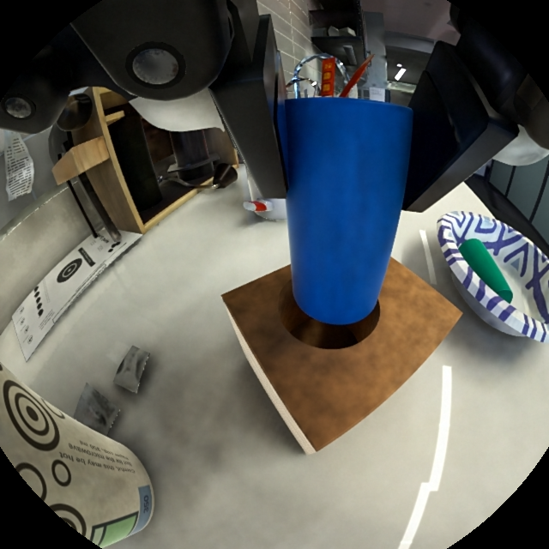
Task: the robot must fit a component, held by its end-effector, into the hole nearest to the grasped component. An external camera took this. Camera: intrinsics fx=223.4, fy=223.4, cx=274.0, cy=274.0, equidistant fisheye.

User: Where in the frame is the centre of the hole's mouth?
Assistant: (329, 302)

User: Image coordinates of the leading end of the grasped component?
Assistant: (335, 290)

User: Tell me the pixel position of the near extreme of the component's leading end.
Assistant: (329, 325)

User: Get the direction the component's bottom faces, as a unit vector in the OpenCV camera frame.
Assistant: [0.09, 0.74, 0.67]

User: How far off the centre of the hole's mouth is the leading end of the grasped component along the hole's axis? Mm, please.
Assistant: 2.3 mm

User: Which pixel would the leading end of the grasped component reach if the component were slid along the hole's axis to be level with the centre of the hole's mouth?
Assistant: (334, 294)

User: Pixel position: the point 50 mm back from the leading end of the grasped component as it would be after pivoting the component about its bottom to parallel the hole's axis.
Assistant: (348, 140)

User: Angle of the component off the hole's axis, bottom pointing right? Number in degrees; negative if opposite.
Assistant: 0

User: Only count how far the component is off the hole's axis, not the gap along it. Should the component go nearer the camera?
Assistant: Yes

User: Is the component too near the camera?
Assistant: No

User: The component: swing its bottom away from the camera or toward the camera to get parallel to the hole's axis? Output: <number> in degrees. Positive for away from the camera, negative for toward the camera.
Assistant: 1

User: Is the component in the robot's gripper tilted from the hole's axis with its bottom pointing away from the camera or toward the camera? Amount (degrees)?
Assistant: Toward, 1°
